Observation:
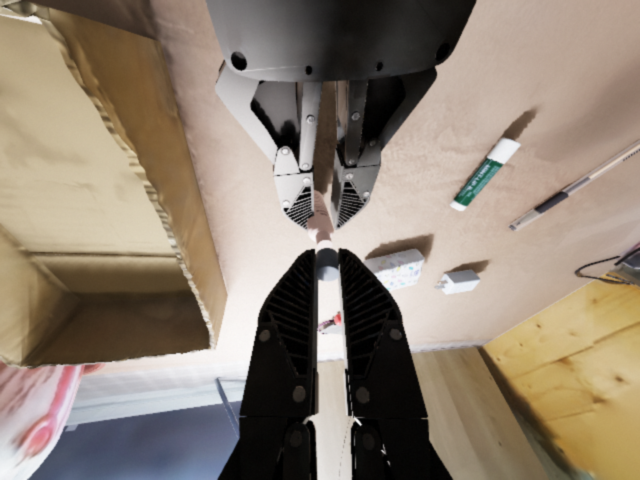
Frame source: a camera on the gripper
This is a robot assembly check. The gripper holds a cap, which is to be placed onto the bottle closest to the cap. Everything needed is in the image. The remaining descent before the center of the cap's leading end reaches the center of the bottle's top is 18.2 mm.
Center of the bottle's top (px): (324, 245)
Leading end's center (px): (327, 255)
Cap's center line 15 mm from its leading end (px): (327, 274)
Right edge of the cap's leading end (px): (338, 254)
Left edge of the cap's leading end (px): (315, 257)
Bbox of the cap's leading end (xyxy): [315, 247, 338, 264]
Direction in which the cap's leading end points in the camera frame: [0.01, -0.64, 0.77]
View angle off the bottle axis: 43.1°
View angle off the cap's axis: 44.8°
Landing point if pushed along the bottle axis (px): (322, 238)
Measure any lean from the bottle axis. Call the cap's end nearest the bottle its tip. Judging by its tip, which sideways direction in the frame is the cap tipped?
Right
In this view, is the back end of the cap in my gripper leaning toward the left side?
Yes
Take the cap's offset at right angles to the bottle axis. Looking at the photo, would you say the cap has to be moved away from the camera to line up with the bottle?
Yes
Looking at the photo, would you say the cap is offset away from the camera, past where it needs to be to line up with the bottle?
No
